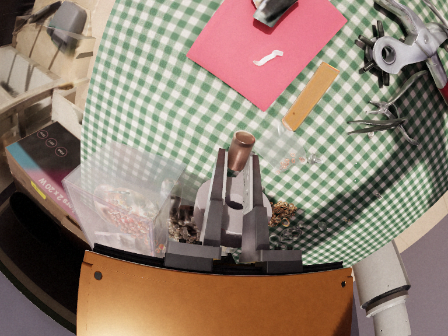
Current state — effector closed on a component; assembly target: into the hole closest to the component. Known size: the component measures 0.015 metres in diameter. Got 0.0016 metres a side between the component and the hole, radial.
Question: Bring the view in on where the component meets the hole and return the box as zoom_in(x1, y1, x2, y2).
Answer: zoom_in(130, 90, 280, 240)
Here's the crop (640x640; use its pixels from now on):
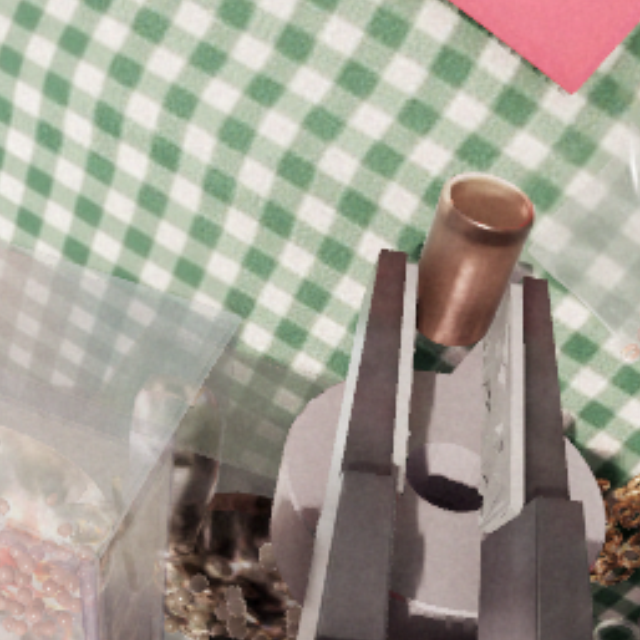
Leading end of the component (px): (446, 318)
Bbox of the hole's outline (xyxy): [404, 442, 497, 512]
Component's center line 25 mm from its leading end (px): (488, 203)
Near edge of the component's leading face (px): (434, 346)
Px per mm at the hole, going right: 5.3
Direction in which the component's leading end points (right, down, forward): [-0.22, 0.69, 0.69]
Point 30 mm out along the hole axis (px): (500, 352)
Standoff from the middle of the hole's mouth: 29.8 mm
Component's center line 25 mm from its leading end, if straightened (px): (488, 190)
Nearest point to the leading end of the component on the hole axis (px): (499, 353)
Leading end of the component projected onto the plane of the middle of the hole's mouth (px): (405, 441)
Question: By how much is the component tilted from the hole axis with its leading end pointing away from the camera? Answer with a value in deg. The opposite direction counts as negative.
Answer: +9
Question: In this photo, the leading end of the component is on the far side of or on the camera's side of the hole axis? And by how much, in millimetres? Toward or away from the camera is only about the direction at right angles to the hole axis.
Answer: Far side, 4.6 mm
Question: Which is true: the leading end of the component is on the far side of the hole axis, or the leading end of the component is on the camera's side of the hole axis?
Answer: Far side
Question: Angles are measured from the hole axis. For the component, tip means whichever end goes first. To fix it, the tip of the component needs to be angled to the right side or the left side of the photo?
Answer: It needs to be angled to the right side.
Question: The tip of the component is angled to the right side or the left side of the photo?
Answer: It is angled to the left side.
